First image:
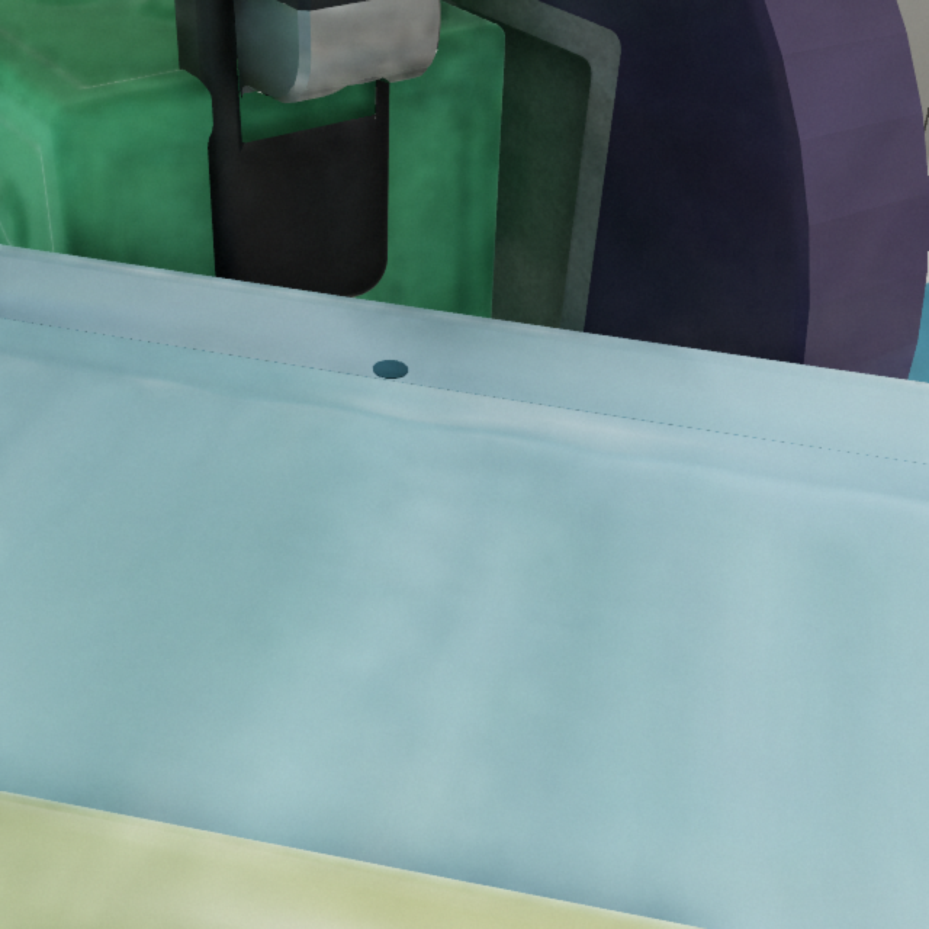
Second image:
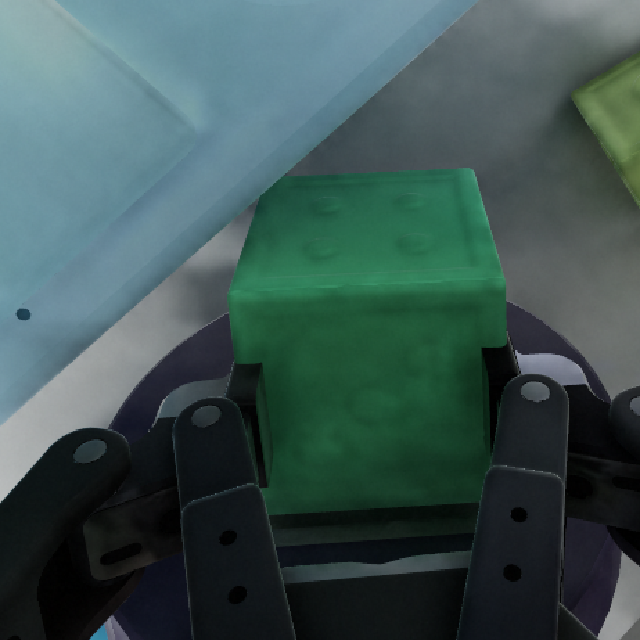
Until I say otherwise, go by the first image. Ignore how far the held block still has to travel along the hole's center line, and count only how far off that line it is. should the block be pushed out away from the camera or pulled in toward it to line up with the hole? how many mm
pulled in toward the camera, 3 mm
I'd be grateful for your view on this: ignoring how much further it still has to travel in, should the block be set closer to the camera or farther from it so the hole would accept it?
closer
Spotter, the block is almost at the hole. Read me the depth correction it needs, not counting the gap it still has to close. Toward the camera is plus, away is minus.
+3 mm
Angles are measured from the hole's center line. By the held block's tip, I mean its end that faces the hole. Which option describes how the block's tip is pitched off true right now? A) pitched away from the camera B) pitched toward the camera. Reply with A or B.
B
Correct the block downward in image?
Yes
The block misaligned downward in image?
No
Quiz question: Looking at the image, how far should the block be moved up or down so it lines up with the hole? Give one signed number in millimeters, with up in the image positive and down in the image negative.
-6 mm
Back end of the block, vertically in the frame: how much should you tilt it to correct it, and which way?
2°, up
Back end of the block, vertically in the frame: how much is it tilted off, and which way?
2°, down
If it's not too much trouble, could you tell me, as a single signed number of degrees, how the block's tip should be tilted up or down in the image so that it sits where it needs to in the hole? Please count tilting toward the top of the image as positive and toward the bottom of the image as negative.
-2°
